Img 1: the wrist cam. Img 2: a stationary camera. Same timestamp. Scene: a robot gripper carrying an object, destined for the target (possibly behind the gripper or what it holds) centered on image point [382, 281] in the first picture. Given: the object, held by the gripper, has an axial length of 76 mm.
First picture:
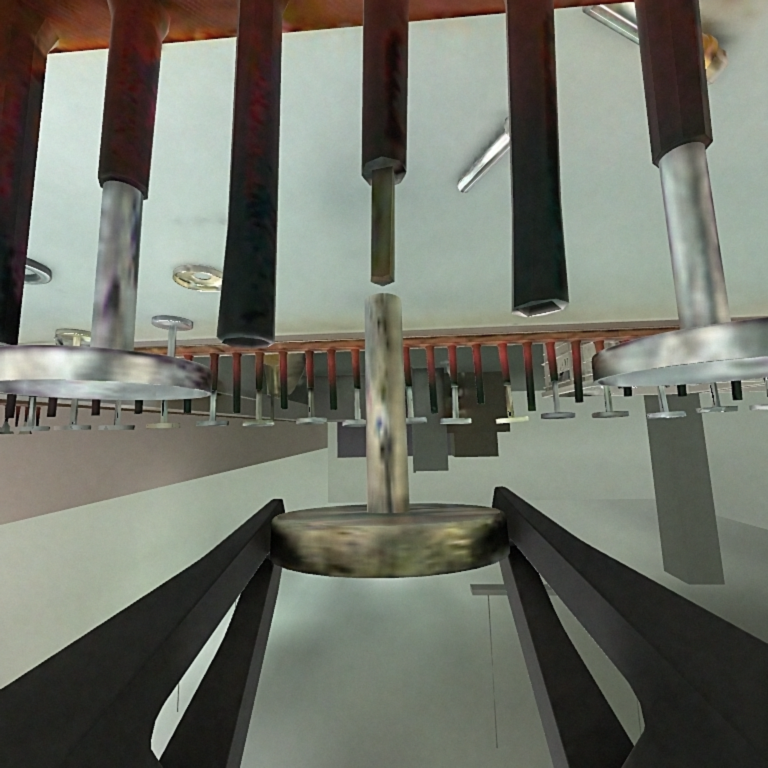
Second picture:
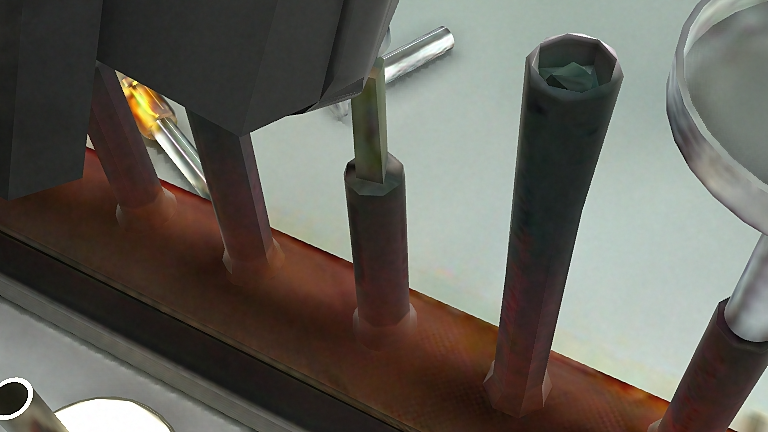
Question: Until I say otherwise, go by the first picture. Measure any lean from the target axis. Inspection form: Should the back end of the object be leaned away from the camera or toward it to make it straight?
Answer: The back end should be leaned 7° away from the camera.
